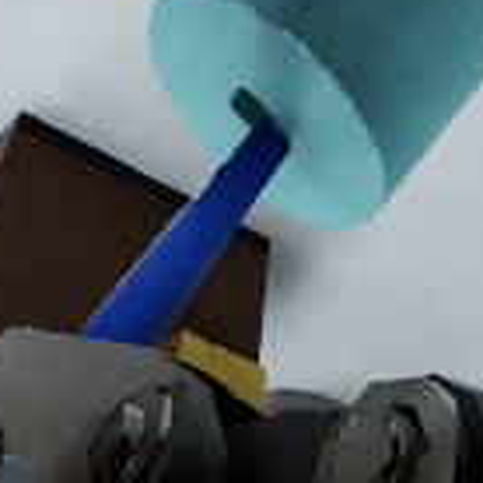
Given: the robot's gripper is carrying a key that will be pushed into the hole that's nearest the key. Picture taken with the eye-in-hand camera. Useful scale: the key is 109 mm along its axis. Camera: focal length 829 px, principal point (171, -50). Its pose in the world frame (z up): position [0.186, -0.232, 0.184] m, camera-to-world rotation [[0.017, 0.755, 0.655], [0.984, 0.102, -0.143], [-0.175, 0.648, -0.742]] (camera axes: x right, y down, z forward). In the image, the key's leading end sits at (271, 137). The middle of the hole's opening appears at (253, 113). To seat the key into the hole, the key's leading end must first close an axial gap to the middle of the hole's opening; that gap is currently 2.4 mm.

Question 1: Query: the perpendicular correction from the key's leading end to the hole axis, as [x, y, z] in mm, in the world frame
[0.6, -5.5, -3.6]
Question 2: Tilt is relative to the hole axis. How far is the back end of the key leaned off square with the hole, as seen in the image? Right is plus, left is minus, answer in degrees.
4°
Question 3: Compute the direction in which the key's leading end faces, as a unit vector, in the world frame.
[0.28, 0.33, -0.90]
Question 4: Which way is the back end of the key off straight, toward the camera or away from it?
Toward the camera, by 23°.
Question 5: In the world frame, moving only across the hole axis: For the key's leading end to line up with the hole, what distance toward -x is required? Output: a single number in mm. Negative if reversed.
-0.6
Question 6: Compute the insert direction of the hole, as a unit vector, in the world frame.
[-0.05, 0.54, -0.84]
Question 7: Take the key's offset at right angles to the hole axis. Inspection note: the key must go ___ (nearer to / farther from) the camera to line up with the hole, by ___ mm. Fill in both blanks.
Farther from, 3.1 mm
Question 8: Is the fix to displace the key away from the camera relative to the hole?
Yes
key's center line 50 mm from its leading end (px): (138, 311)
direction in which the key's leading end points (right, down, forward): [0.49, -0.33, 0.81]
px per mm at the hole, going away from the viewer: 2.3
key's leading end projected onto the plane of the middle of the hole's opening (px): (279, 129)
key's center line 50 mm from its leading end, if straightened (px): (83, 331)
